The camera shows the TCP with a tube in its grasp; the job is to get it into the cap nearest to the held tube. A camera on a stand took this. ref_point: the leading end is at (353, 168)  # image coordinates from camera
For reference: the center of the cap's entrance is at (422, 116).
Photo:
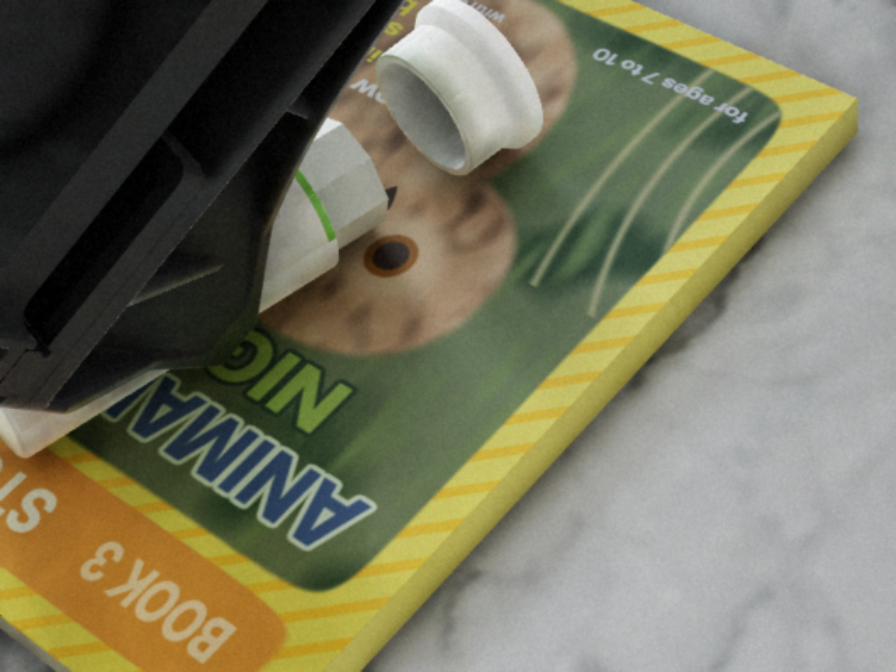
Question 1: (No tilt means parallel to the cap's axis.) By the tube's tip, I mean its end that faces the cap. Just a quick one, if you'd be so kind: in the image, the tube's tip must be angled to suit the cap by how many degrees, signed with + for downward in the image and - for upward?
-5°

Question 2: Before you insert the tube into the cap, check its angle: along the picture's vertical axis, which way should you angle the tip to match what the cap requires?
Up

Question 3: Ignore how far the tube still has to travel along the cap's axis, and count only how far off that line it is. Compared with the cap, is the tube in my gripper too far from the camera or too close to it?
It's too far from the camera.

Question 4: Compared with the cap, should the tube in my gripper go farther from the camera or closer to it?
It should go closer to the camera.

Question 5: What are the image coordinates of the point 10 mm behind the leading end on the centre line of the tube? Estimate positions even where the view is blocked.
(312, 193)

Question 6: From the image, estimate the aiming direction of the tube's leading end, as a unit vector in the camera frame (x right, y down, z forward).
[0.79, -0.52, 0.32]

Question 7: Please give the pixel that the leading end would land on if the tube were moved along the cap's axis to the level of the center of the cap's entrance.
(416, 121)

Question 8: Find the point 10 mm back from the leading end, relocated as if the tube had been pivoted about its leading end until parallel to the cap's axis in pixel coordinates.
(315, 197)
